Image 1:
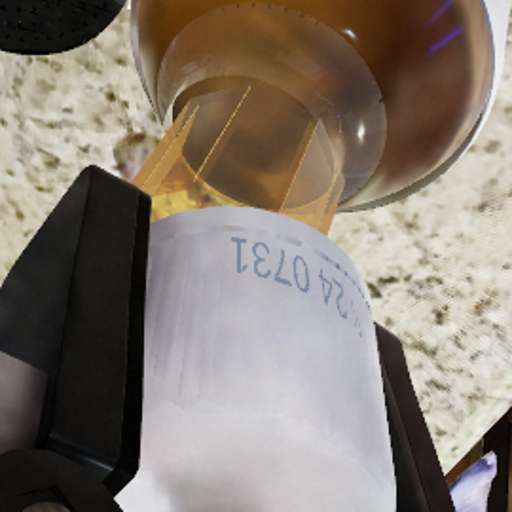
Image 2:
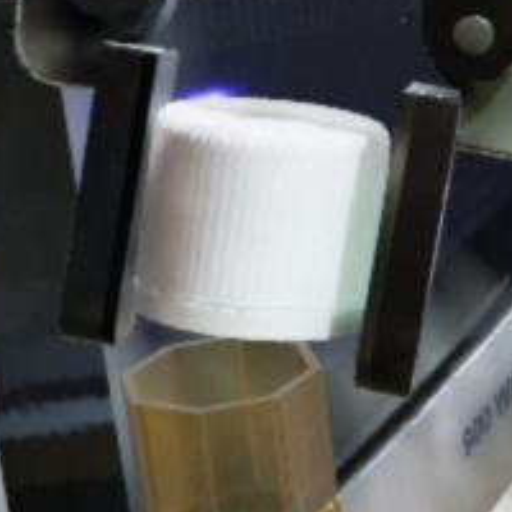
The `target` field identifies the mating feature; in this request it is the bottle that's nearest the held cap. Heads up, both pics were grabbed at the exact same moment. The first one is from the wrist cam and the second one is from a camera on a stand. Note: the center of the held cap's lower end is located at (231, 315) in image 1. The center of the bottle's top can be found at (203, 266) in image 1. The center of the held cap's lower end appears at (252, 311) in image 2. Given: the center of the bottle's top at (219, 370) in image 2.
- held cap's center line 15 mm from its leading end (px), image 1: (222, 428)
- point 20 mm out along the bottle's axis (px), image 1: (137, 394)
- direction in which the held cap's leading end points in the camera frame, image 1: [0.07, -0.60, 0.80]
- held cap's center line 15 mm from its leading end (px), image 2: (261, 193)
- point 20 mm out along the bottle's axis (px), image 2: (197, 220)
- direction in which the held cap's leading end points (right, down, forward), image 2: [-0.07, 0.98, 0.21]
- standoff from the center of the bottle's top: 6.4 mm
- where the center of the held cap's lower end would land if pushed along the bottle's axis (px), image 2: (259, 358)
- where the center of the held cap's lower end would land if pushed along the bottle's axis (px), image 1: (248, 278)
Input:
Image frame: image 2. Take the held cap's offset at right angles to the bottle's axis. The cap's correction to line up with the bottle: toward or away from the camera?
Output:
Toward
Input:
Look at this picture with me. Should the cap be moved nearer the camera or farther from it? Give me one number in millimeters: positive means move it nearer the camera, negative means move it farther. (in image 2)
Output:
+2.2 mm
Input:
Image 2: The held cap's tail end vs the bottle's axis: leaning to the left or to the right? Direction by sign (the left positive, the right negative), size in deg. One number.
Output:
-12
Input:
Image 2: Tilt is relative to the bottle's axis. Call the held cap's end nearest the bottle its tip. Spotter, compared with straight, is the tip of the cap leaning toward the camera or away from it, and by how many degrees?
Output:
Toward the camera, 7°
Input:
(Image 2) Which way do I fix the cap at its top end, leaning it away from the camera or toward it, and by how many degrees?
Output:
Toward the camera, 7°
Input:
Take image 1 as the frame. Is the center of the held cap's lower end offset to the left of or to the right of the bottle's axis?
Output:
right
